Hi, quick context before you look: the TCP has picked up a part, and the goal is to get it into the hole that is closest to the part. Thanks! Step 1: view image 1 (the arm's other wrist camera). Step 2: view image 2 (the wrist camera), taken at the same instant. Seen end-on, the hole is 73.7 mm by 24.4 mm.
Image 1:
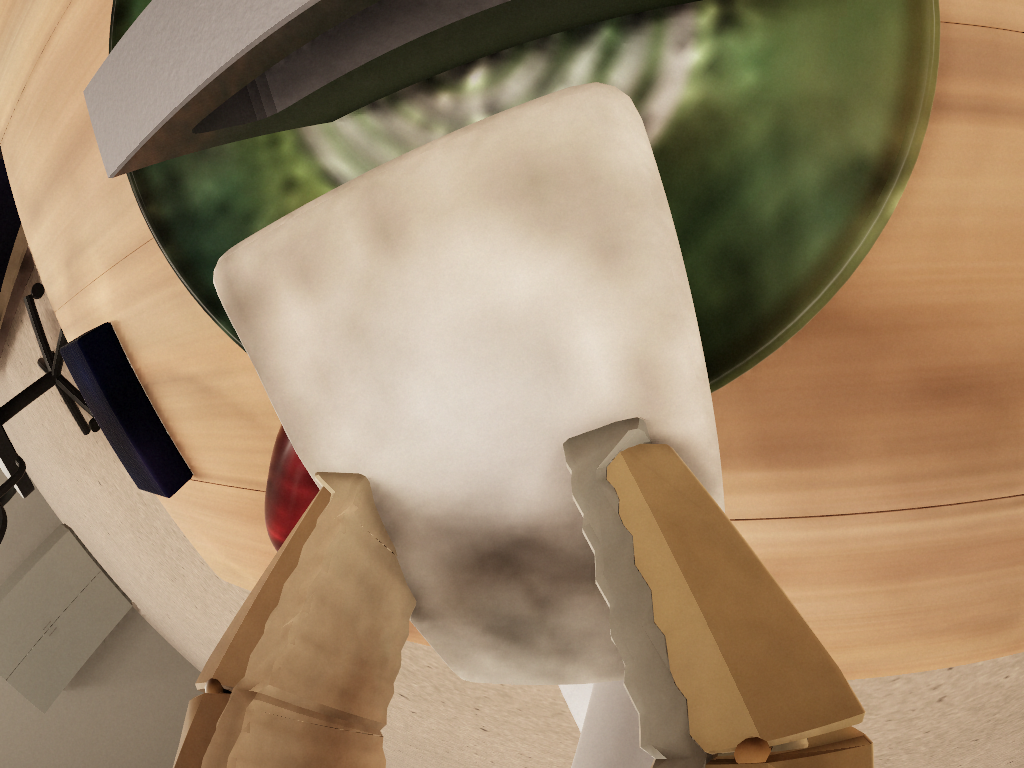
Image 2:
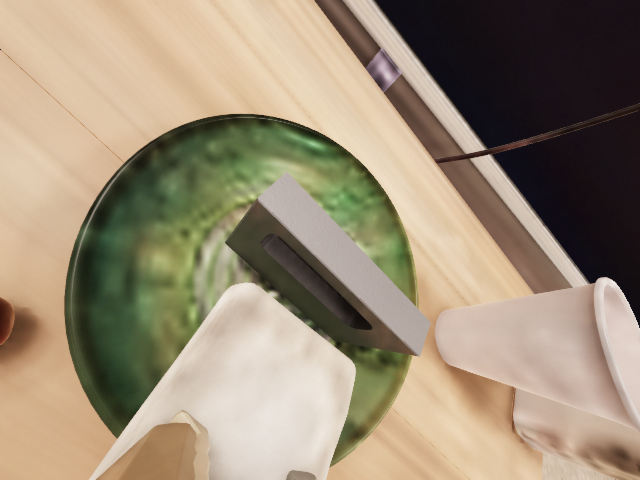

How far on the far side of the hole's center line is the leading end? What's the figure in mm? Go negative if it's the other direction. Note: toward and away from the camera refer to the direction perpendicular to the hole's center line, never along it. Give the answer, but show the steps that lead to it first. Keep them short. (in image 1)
Image 1: leading end at [388, 165], hole at [363, 41]
Image 2: leading end at [301, 325], hole at [316, 286]
Let g be the gap along the axis, d the offset away from image 1's camera, and s the offset to the right in image 1
s ≈ -2.3 mm
In image 1 it looks 18.9 mm out along the axis: 0.96 g + 0.29 d = 18.9
In image 2 it looks 4.0 mm across the axis (right is positive): -0.81 d + 0.59 s = 4.0
Solving: g = 21.7 mm, d = -6.6 mm
So: -6.6

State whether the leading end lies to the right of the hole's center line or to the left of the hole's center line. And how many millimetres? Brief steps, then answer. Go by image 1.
Leading end at [388, 165], hole at [363, 41]
Gap along the axis ≈ 21.8 mm
Pushed straight in, it lands at [345, 35]
Its miss has a component of 15.1 px left
Scale that way ≈ 6.58 px/mm
Offset = 15.1 / 6.58 = 2.3 mm
So: Left, 2.3 mm

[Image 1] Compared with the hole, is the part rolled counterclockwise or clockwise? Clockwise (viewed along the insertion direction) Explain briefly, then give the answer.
Across its leading end, its midline runs from [240, 246] to [609, 79]
Matched to the hole, that would run from [257, 240] to [605, 74]
So it's rolled about 8° clockwise
So: Clockwise

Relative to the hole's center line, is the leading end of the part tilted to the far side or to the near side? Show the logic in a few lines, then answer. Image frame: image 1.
If it were straight, the part would be seen about 88° from end-on
It's seen about 81° from end-on
Its tail end leans 88 - 81 = 7° to the near side, so its leading end points to the far side
So: Far side

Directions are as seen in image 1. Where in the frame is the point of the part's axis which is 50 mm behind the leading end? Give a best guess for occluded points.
[503, 453]

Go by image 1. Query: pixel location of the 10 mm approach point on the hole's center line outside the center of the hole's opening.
[380, 95]

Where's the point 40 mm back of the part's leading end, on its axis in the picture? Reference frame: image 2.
[250, 429]

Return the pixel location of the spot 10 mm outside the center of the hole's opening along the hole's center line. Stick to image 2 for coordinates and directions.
[306, 302]

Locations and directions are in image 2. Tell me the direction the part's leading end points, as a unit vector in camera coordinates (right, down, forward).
[0.41, -0.72, 0.56]

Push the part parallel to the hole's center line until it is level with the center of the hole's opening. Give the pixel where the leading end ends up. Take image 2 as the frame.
[326, 287]

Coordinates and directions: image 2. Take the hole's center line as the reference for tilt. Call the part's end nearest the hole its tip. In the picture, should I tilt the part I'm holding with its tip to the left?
No

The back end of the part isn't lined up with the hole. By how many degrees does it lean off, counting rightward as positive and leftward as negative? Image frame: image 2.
+6°
